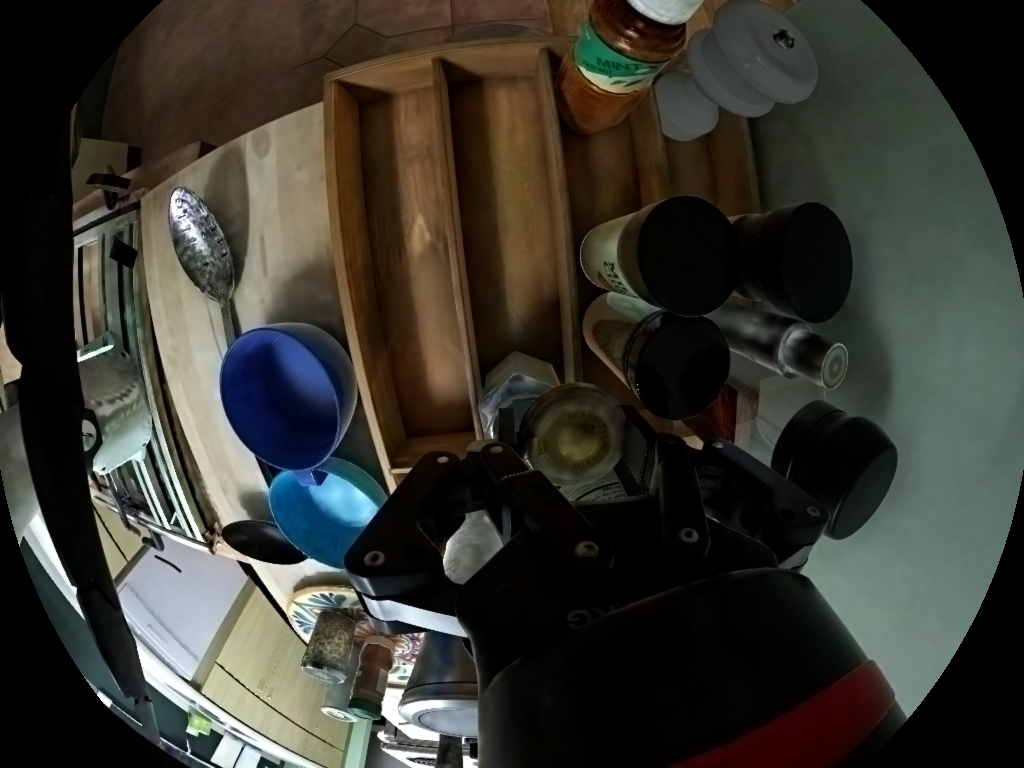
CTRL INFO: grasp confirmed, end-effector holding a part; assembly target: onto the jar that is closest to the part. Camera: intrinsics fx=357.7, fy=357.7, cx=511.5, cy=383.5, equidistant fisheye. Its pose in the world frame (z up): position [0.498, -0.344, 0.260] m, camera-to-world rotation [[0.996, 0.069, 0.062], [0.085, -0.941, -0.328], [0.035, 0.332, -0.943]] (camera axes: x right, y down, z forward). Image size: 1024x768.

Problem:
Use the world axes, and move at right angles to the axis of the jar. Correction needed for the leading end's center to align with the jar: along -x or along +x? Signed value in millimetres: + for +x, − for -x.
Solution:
-17.7
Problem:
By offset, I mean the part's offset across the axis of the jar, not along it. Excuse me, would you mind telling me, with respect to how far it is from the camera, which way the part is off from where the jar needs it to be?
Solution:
Too near the camera
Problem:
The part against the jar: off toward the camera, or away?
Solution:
toward the camera
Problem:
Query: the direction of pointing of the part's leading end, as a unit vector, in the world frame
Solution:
[0.00, -0.06, -1.00]
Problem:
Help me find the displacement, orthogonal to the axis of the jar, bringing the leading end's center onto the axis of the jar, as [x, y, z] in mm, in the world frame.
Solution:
[-17.7, -12.6, 0.0]
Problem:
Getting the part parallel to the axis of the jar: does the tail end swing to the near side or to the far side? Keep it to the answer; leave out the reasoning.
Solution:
Far side
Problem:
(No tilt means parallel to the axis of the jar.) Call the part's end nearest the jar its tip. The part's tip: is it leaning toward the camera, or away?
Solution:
away
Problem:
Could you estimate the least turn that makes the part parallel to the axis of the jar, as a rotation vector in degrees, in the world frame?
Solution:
[4, 0, 0]
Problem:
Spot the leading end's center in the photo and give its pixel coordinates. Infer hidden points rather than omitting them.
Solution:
[573, 434]
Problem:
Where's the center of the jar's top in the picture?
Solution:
[528, 436]
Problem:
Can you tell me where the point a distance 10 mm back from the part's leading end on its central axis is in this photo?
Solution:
[577, 444]
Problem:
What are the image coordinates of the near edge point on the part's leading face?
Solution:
[560, 384]
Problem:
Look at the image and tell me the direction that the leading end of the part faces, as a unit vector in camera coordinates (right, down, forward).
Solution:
[-0.04, -0.27, 0.96]
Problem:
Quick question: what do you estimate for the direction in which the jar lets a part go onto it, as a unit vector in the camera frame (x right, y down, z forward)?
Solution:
[-0.04, -0.33, 0.94]
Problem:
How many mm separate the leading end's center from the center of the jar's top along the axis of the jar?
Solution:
20.2 mm
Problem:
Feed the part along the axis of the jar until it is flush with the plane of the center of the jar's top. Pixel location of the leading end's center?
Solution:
[565, 416]
